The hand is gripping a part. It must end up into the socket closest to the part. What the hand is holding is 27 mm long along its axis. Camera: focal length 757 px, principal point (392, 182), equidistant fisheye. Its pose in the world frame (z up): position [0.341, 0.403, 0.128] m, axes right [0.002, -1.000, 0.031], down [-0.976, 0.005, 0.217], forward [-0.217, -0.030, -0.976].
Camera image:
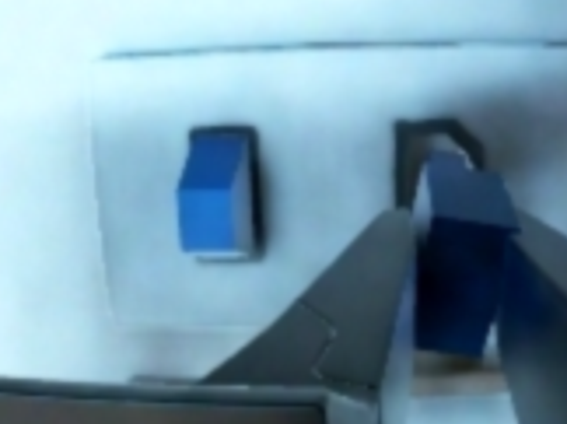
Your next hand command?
Tilt the part's tail end 13° toward the top of the picture, pivoting on its leading end. Then guide it straight in.

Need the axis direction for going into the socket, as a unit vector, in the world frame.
[0.00, 0.00, -1.00]

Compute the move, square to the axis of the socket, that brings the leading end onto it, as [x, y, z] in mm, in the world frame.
[-0.3, -0.4, 0.0]
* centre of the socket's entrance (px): (439, 187)
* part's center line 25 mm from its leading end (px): (457, 284)
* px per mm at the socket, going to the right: 5.7
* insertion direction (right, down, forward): [-0.03, -0.22, 0.98]
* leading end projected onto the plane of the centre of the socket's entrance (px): (436, 185)
